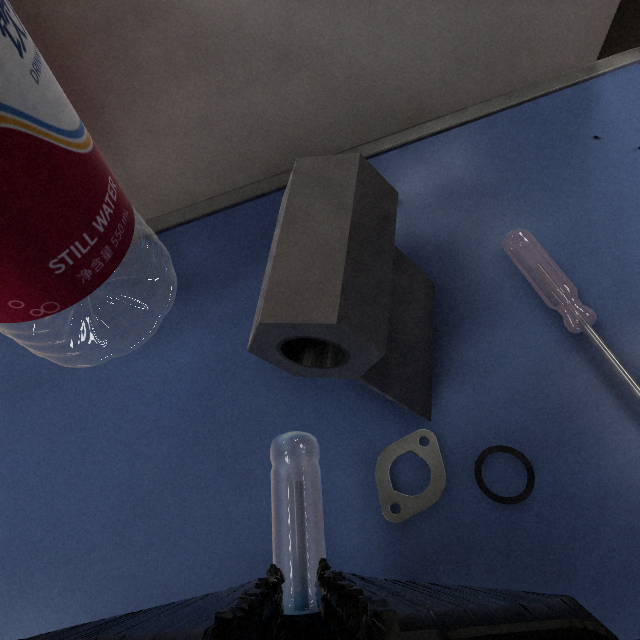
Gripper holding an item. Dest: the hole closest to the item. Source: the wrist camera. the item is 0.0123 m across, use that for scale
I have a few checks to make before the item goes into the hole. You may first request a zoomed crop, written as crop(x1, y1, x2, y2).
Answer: crop(120, 260, 500, 640)
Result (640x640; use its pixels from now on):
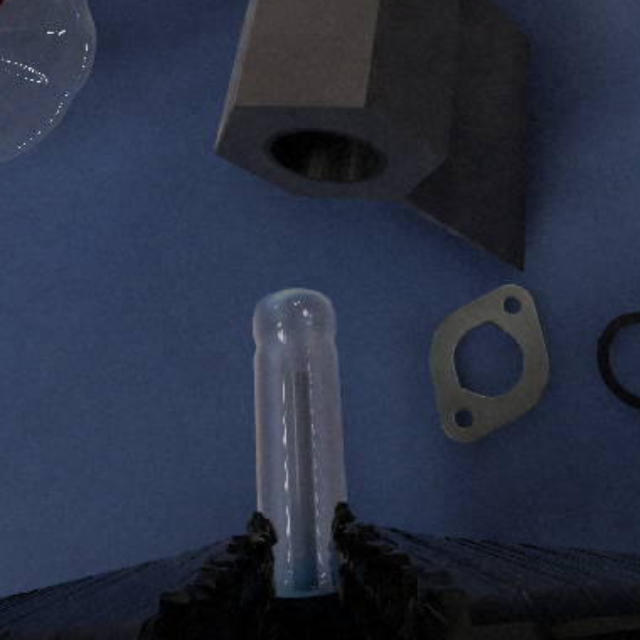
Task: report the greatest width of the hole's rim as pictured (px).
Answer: 111 px
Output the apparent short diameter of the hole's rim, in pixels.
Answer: 46 px
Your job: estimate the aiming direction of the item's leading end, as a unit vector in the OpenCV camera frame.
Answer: [-0.06, -0.93, 0.37]
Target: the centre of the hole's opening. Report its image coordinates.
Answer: [325, 157]
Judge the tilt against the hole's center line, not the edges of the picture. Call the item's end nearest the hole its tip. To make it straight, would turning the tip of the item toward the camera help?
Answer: No
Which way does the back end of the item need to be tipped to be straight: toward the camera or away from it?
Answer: The back end needs to be tipped toward the camera.
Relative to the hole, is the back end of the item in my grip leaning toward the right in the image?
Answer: Yes
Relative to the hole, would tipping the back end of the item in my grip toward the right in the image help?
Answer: No
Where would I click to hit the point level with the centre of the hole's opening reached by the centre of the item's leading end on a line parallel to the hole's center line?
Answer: [312, 175]
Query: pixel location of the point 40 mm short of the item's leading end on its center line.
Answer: [306, 594]
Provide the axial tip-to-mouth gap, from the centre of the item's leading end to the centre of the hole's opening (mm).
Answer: 18.9 mm
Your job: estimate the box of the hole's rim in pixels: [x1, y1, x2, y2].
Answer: [271, 131, 380, 180]
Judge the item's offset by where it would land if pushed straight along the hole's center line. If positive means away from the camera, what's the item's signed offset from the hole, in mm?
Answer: +7.8 mm
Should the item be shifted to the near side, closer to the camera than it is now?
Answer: Yes
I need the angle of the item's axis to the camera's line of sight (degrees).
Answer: 81°
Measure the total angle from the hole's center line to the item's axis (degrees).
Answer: 14°
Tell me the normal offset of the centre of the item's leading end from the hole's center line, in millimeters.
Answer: 7.9 mm
